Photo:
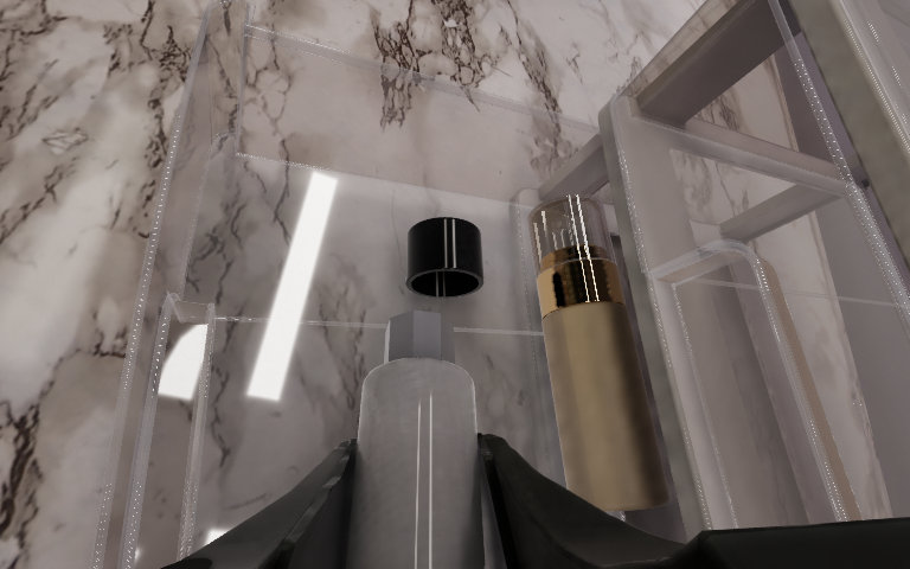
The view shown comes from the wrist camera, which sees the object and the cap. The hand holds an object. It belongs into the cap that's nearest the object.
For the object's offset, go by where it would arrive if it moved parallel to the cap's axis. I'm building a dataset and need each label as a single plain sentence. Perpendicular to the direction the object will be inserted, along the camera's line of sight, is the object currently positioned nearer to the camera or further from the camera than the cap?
It is positioned nearer to the camera.
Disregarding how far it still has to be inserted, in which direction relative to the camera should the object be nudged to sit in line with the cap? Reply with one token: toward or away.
away
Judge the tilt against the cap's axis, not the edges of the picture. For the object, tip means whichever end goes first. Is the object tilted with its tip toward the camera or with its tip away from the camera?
It's tilted 15° with its tip away from the camera.
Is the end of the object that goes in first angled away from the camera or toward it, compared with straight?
away
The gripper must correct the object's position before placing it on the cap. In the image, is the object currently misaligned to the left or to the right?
To the left
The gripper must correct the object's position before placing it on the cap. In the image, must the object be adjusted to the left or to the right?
To the right
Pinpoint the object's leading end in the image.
[419, 328]
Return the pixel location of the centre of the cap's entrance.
[445, 284]
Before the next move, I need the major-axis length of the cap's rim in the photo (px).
68 px
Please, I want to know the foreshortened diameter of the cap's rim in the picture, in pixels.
26 px
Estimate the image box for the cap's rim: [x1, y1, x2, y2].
[411, 270, 479, 296]
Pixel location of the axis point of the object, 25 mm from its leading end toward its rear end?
[418, 398]
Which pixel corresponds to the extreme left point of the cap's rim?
[411, 285]
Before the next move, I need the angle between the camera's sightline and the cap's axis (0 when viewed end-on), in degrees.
68 degrees
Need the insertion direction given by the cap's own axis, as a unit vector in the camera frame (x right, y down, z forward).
[-0.03, -0.93, 0.38]
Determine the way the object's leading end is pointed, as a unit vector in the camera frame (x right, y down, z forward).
[-0.03, -0.80, 0.60]
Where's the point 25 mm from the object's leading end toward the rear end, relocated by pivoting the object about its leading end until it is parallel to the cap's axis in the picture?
[419, 404]
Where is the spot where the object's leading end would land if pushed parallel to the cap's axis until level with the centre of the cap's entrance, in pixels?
[419, 280]
